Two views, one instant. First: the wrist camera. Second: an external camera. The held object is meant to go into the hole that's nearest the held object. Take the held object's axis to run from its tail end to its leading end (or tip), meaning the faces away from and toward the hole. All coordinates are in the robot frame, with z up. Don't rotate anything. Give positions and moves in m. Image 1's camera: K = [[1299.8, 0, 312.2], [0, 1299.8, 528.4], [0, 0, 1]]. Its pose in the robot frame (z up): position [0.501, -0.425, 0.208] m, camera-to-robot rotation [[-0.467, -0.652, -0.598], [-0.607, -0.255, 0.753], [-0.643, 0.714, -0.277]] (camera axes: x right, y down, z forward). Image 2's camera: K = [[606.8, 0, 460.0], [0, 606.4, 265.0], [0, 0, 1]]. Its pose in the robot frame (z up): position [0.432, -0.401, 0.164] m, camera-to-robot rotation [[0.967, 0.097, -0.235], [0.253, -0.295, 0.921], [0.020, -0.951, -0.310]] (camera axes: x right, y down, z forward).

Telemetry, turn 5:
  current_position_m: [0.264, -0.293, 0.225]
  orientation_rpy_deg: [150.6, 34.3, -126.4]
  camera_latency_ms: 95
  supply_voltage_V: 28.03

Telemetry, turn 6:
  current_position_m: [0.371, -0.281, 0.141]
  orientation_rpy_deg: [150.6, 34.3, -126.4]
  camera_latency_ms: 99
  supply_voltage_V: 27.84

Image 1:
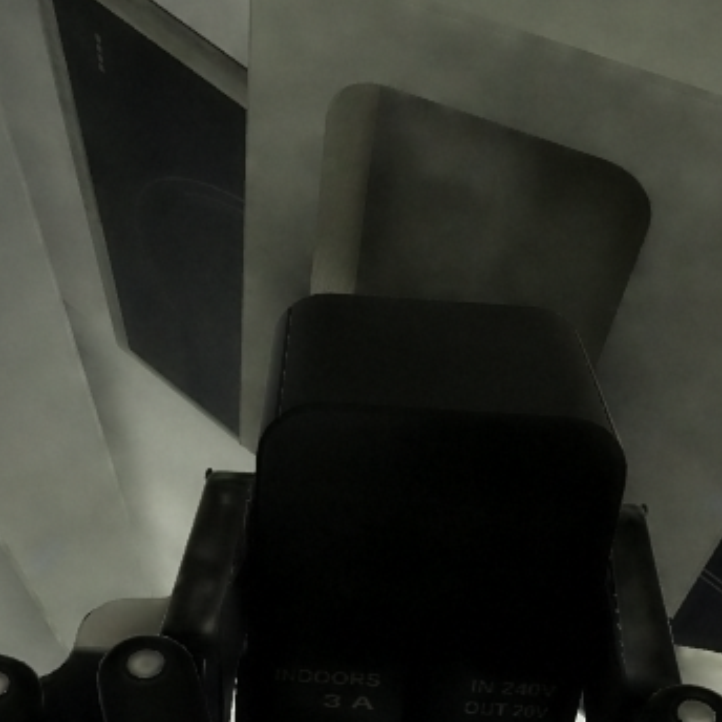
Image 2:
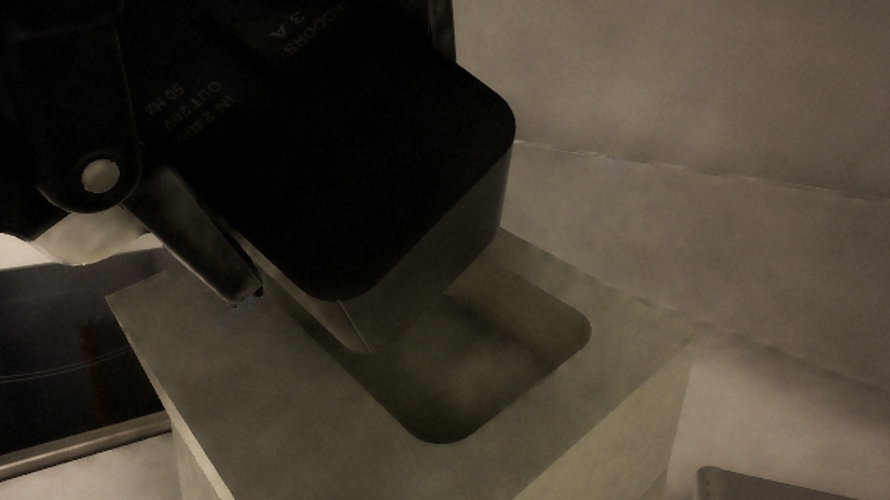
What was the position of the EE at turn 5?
[0.264, -0.293, 0.225]

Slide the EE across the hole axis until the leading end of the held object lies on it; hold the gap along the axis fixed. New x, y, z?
[0.393, -0.289, 0.138]

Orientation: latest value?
[150.6, 34.3, -126.4]
